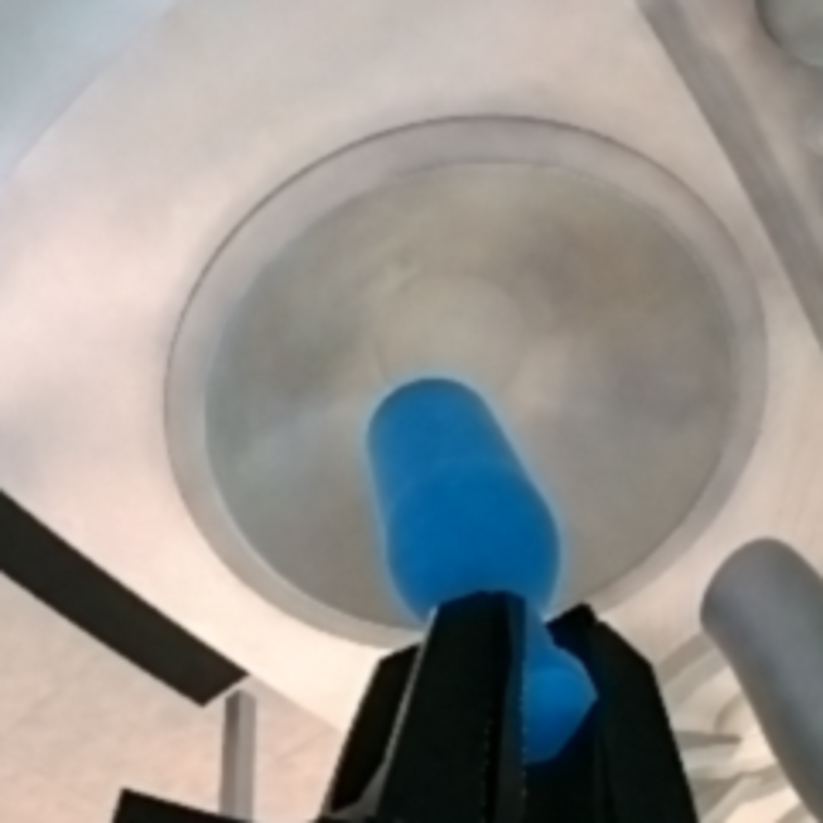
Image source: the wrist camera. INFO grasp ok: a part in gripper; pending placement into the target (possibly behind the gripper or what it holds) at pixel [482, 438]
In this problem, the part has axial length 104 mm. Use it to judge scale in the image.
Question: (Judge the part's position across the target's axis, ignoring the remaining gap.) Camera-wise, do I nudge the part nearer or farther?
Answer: farther
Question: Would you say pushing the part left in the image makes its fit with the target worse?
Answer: Yes
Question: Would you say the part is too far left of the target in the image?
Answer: Yes
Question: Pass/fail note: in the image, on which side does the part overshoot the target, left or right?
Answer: Left
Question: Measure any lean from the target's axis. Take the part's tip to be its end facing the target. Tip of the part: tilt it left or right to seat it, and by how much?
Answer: Right by 4°
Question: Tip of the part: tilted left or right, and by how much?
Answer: Left by 4°
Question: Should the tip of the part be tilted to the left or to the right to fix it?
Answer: The tip should be tilted to the right.
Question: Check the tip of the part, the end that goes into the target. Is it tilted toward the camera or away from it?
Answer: Away from it
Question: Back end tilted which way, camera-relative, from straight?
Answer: Toward the camera.
